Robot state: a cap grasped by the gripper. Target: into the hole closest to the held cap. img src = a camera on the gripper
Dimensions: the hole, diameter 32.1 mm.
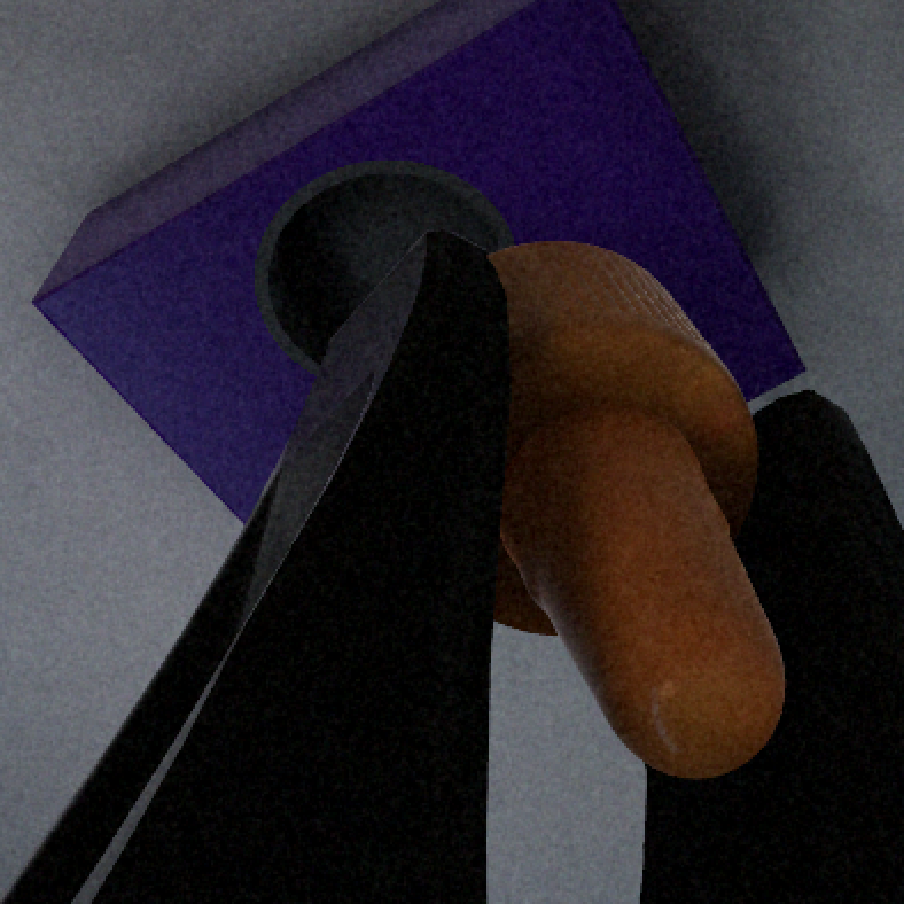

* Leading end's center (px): [541, 385]
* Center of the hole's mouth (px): [389, 283]
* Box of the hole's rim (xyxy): [269, 173, 507, 382]
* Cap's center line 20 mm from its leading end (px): [597, 494]
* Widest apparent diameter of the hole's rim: 238 px
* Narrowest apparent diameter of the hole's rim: 208 px
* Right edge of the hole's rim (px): [506, 267]
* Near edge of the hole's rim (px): [371, 174]
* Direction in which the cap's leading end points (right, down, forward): [-0.21, -0.31, 0.93]
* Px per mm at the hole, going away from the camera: 6.5
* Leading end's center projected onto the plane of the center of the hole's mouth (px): [500, 229]

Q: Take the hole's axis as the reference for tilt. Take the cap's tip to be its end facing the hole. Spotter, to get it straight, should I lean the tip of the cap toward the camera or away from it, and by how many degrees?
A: Toward the camera, 6°

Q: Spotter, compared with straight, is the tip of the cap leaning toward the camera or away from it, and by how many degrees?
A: Away from the camera, 6°

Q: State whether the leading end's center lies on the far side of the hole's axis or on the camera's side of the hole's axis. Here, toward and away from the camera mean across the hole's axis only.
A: Camera's side
